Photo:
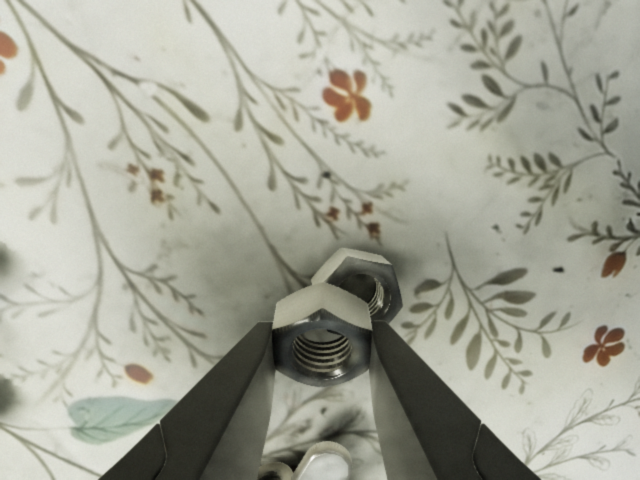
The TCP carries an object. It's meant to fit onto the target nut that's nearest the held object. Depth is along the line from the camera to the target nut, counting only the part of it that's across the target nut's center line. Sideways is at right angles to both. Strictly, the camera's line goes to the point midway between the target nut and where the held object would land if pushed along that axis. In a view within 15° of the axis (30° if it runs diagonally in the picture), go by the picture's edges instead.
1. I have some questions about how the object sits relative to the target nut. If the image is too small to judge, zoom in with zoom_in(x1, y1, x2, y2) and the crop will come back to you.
zoom_in(190, 90, 510, 410)
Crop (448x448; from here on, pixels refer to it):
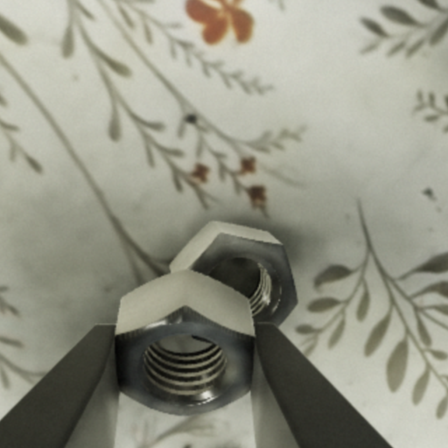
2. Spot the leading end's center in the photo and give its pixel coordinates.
[184, 321]
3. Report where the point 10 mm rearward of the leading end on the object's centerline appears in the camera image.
[184, 361]
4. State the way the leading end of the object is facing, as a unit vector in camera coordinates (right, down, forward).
[0.01, -0.49, 0.87]
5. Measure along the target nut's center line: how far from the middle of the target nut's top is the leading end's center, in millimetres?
4.2 mm
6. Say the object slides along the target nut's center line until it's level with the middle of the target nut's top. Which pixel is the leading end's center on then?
[181, 311]
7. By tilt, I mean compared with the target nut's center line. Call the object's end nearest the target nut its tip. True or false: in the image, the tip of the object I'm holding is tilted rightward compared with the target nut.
True
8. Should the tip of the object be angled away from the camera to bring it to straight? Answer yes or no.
yes
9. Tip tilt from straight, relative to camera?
12° toward the camera.
